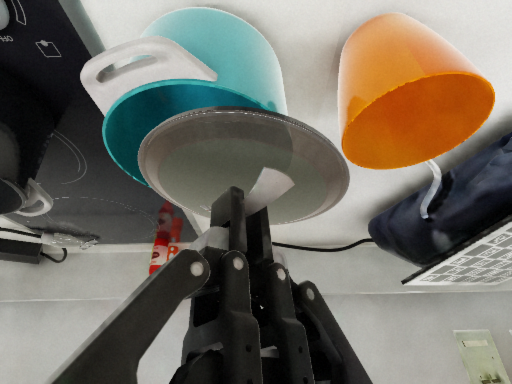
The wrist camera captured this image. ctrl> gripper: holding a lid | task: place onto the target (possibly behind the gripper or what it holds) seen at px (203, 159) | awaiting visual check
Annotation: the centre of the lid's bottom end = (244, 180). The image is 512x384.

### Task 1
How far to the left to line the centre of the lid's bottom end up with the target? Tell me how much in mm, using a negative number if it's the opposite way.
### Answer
25.3
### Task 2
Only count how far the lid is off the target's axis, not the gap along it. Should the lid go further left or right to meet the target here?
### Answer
left
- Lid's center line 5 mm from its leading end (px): (243, 187)
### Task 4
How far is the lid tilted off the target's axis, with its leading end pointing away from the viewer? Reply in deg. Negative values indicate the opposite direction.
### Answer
-2
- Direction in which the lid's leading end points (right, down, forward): [0.09, -0.87, 0.48]
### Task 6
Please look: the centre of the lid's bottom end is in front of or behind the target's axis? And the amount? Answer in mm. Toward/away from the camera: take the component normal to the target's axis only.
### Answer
In front, 10.7 mm
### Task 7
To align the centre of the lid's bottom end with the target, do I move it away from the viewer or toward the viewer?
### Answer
Away
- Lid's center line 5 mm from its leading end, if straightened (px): (244, 187)
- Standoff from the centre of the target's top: 20.7 mm
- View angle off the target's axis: 54°
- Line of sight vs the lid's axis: 59°
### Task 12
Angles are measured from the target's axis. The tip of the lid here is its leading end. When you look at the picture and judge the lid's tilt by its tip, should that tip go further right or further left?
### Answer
The tip should go further left.
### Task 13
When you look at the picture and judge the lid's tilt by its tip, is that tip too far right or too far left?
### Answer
The tip is too far right.
